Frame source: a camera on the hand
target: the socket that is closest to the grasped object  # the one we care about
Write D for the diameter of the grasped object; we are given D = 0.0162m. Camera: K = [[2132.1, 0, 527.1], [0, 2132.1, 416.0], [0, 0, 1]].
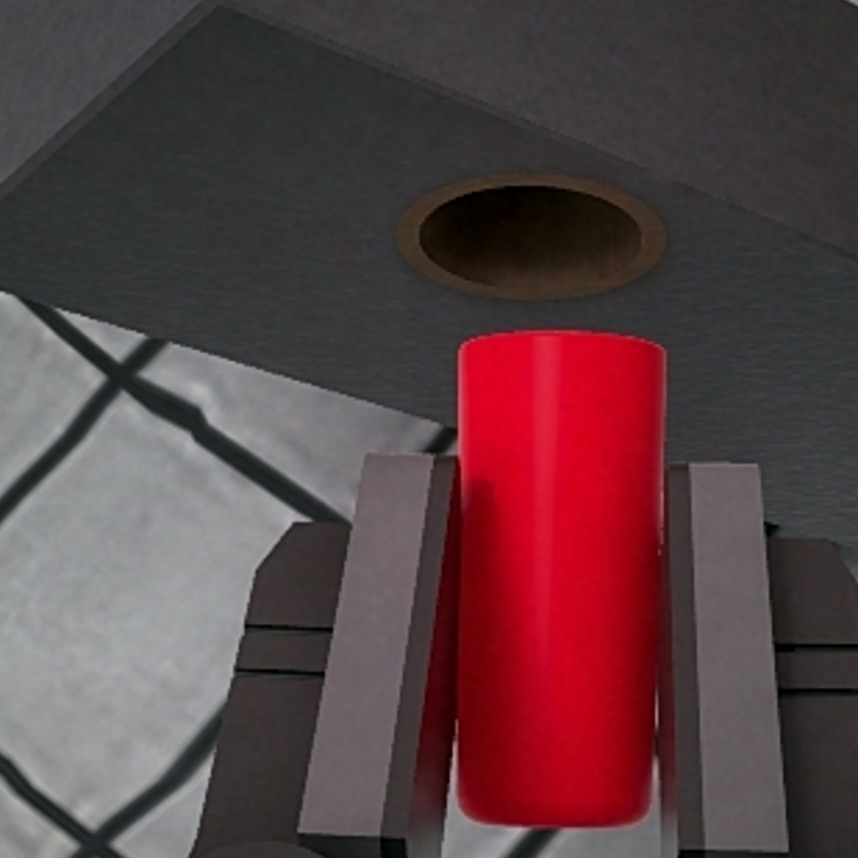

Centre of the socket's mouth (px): (530, 240)
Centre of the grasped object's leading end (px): (562, 349)
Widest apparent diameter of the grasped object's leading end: 207 px
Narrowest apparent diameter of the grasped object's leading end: 36 px
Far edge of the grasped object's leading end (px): (561, 366)
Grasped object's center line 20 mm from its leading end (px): (558, 604)
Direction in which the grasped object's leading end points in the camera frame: [0.02, -0.99, 0.14]
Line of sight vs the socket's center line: 62°
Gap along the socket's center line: 14.8 mm
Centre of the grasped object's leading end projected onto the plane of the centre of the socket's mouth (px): (565, 182)
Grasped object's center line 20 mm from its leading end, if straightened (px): (559, 592)
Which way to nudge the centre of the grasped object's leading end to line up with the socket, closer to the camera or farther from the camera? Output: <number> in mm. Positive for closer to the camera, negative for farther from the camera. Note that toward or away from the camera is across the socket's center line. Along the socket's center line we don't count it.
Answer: -10.1
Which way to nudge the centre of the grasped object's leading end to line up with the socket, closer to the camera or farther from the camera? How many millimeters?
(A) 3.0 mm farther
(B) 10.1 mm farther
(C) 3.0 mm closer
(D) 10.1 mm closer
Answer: B
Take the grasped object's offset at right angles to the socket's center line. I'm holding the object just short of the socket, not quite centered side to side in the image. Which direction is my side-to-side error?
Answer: Rightward.
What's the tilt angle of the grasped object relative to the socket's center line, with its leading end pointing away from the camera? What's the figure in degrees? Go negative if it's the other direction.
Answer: -15
